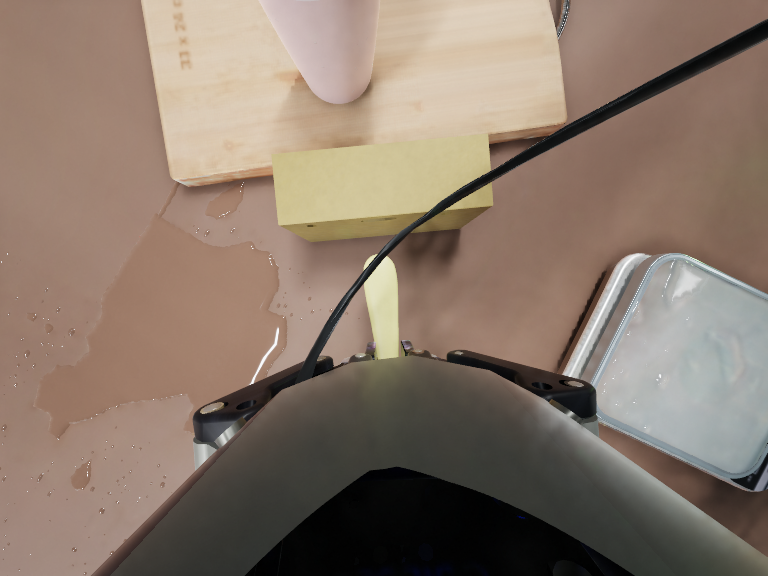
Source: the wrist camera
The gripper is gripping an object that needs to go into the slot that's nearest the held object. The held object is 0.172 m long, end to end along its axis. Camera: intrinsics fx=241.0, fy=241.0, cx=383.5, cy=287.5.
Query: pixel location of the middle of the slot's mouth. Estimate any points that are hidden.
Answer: [378, 219]

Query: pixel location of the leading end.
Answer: [377, 254]

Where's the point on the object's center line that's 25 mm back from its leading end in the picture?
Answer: [381, 290]

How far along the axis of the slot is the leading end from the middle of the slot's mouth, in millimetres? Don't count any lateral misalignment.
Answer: 22.0 mm

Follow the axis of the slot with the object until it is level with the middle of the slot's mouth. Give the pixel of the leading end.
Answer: [374, 221]

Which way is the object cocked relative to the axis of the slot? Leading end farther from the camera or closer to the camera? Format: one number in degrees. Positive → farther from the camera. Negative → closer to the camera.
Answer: +1

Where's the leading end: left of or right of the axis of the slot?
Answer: Left

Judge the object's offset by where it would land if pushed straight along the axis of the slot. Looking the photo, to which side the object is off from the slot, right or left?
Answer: Left

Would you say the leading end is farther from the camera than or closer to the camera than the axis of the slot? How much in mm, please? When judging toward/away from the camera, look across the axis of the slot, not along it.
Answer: Can't tell exactly from this view: somewhere between 2.0 mm closer and 10.0 mm farther. A closer look or another angle would help.
